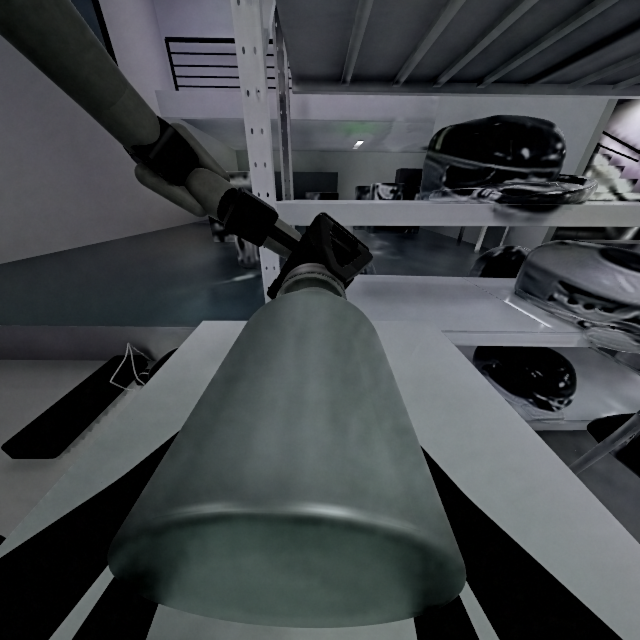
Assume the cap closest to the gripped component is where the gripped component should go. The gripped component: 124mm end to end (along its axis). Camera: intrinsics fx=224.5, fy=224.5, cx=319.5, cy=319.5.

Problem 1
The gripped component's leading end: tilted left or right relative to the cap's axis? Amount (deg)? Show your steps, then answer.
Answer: Leading end at (314, 315)
50 mm back along its center line: (309, 362)
If it were straight, that would be at (309, 362)
The difference has a component of 0.1 px right
At about 2.01 px/mm, that's 0.1 / 2.01 = 0.0 mm
Its back end leans asin(0.0 / 50) = 0° that way
Final answer: 0°

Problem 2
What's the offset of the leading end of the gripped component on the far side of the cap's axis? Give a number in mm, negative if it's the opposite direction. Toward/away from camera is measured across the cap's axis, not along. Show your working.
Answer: Leading end at (314, 315), cap at (311, 309)
Gap along the axis ≈ 4.6 mm
Pushed straight in, it lands at (314, 312)
Its miss has a component of 3.4 px away from the camera
Scale that way ≈ 1.26 px/mm
Offset = 3.4 / 1.26 = 2.7 mm
Final answer: 2.7
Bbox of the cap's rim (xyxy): [278, 276, 344, 337]
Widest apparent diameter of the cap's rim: 67 px
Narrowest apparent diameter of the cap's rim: 60 px
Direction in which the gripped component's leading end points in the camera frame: [0.02, -0.48, 0.88]
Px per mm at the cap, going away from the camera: 1.3
